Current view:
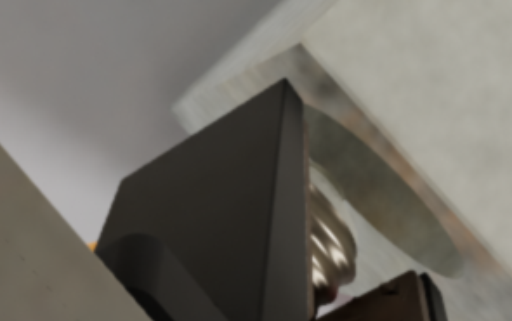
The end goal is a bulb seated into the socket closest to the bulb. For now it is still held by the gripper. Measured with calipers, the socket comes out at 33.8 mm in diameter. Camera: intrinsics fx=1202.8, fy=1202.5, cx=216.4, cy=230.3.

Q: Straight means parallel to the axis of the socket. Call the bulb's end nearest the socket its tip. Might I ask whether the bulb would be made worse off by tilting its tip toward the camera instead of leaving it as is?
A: No
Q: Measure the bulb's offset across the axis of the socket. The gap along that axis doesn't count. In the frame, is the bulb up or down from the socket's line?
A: It's up from the line in the frame.
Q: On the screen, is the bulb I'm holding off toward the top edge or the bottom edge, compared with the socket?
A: top
